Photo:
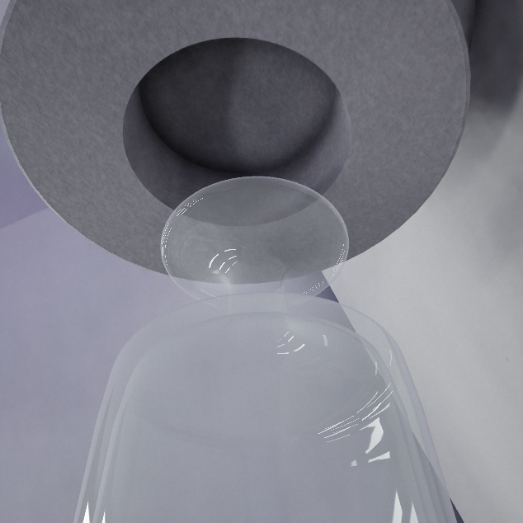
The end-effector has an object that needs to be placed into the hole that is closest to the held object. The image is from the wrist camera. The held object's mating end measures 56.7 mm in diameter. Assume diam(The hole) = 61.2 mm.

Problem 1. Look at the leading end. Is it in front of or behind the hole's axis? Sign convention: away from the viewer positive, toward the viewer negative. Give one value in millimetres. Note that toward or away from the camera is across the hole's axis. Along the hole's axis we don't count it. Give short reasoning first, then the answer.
Leading end at (255,246), hole at (238,147)
Gap along the axis ≈ 7.2 mm
Pushed straight in, it lands at (254,229)
Its miss has a component of 81.8 px away from the viewer
Scale that way ≈ 2.54 px/mm
Offset = 81.8 / 2.54 = 32.2 mm
=> +32.2
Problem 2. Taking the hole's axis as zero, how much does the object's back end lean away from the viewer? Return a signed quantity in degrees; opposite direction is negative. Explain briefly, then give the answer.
Leading end at (255,246)
50 mm back along its center line: (260,405)
If it were straight, that would be at (260,409)
The difference has a component of 3.8 px toward the viewer
At about 1.9 px/mm, that's 3.8 / 1.9 = 2.0 mm
Its back end leans asin(2.0 / 50) = 2° that way, so its leading end points away from the viewer
=> -2
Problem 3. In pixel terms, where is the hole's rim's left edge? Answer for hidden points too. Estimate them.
(124,149)
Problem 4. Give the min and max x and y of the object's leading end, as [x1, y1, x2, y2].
[162, 173, 346, 303]
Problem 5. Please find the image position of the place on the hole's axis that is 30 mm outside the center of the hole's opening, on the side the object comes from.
(237,226)
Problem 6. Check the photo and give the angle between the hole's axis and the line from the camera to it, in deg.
36
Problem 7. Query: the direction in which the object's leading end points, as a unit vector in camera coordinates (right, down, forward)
[-0.03, -0.65, 0.76]
